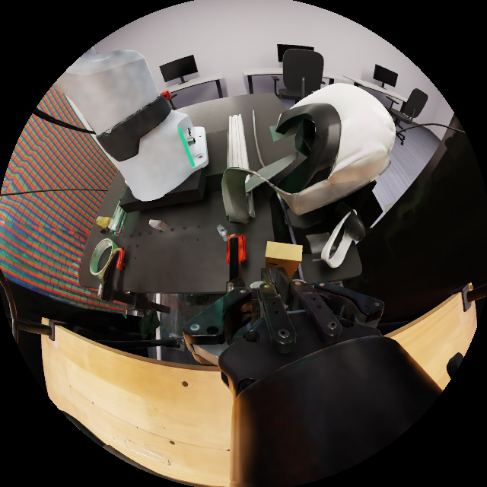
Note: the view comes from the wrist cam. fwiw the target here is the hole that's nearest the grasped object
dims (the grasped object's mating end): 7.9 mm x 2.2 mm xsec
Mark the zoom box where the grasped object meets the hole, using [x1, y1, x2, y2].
[220, 220, 320, 320]
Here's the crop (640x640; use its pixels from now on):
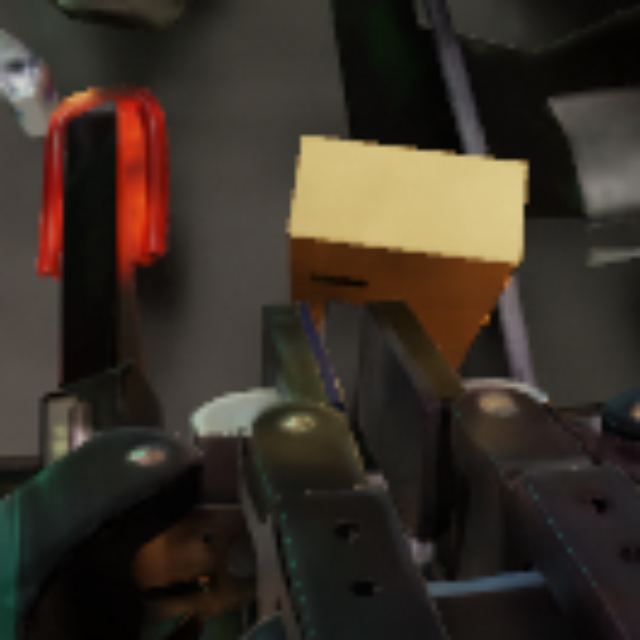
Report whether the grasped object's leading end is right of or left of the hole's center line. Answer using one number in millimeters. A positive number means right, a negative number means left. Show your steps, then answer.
Leading end at (350, 303), hole at (339, 281)
Gap along the axis ≈ 4.2 mm
Pushed straight in, it lands at (353, 279)
Its miss has a component of 13.8 px right
Scale that way ≈ 5.98 px/mm
Offset = 13.8 / 5.98 = 2.3 mm
Final answer: 2.3
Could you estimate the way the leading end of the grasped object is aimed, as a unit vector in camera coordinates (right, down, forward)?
[0.20, -0.96, 0.18]
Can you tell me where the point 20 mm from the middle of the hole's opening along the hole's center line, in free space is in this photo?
(322, 396)
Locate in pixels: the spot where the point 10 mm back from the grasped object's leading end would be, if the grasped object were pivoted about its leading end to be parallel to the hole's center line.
(342, 361)
